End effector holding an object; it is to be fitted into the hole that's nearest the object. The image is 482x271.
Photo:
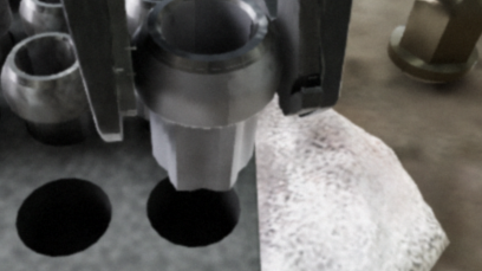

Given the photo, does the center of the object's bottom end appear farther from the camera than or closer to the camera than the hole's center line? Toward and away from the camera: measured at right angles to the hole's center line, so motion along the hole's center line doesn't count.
farther
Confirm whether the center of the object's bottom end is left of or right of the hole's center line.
right
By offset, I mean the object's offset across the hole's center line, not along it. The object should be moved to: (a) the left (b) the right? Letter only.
a
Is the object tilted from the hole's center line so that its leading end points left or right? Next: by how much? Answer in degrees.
0°
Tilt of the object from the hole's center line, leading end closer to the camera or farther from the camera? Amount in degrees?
2° farther
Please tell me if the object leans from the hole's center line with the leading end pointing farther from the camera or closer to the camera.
farther
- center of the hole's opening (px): [193, 207]
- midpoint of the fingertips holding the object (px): [213, 113]
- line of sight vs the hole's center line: 35°
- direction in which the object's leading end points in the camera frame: [0.01, 0.62, 0.79]
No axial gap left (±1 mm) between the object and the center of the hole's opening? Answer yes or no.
no
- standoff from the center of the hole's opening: 14.1 mm
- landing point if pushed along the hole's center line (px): [201, 203]
